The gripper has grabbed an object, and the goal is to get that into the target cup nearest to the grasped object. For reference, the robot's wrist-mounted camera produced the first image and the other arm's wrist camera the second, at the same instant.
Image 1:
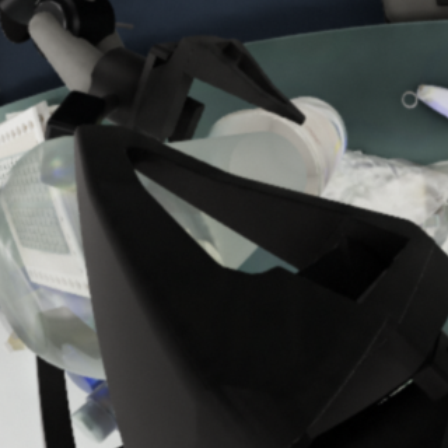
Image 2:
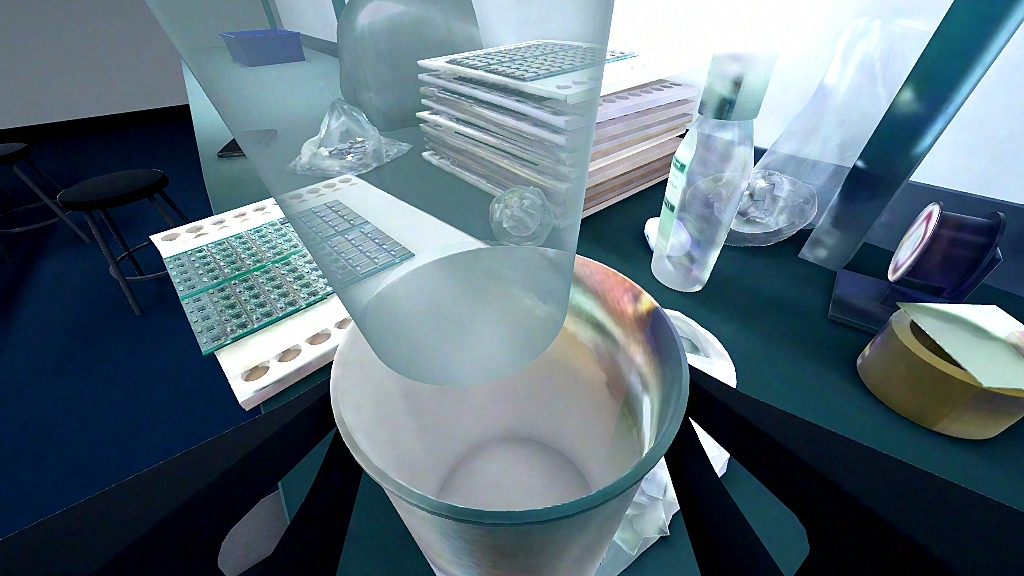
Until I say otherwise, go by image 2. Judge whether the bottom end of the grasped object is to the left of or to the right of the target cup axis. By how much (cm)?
1.01 cm left
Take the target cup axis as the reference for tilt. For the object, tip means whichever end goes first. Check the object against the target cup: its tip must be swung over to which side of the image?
Left
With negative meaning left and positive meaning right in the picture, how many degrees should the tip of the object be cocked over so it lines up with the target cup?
-3°
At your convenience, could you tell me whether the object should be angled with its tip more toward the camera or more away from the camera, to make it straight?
Toward
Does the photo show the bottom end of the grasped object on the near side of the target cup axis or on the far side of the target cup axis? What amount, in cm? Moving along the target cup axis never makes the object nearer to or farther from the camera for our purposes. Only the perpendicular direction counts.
0.76 cm to the far side
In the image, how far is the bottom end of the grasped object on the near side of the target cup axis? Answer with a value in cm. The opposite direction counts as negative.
-0.76
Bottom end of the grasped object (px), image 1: (266, 173)
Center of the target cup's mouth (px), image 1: (254, 177)
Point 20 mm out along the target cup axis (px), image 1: (241, 188)
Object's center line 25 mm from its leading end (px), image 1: (246, 184)
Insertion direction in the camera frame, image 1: [0.55, -0.29, 0.79]
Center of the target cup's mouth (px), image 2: (509, 336)
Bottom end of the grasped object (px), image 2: (467, 299)
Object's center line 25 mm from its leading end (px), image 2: (450, 217)
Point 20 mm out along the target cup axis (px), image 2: (507, 273)
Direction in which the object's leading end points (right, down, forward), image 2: [0.06, 0.73, 0.68]
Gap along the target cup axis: 0.73 cm
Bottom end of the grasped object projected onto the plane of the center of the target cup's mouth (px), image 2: (469, 319)
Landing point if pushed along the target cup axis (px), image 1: (270, 170)
